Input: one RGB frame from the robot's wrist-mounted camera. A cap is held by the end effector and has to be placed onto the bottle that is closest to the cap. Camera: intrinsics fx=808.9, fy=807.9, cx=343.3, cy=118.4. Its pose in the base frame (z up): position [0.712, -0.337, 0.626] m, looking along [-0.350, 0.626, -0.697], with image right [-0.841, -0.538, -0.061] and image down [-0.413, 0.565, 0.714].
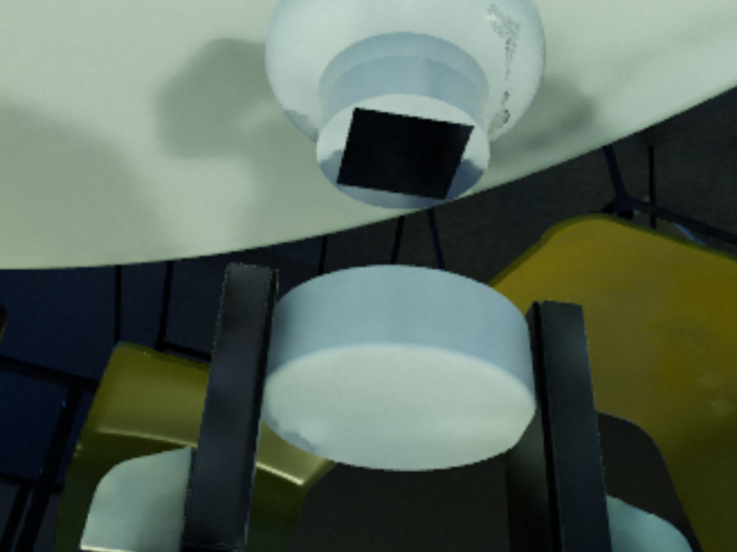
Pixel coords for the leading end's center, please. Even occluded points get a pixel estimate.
(396, 339)
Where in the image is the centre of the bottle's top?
(402, 156)
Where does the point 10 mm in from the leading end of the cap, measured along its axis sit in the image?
(395, 402)
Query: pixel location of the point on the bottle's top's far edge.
(401, 210)
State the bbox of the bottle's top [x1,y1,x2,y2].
[316, 94, 488, 209]
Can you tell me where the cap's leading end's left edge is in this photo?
(268, 334)
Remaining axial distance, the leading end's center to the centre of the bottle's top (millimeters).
35.4 mm
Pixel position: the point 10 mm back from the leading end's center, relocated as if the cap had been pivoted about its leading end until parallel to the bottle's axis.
(395, 402)
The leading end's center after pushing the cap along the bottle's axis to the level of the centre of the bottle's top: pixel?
(399, 164)
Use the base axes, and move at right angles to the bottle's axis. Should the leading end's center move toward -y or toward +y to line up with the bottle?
-y
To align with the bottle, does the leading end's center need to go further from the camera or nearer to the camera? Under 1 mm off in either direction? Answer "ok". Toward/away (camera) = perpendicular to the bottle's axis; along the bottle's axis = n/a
Nearer
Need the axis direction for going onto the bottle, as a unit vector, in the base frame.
[0.00, 0.00, -1.00]
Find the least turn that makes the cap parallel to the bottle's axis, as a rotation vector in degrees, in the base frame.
[0, 0, 0]
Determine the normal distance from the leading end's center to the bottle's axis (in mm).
2.2 mm
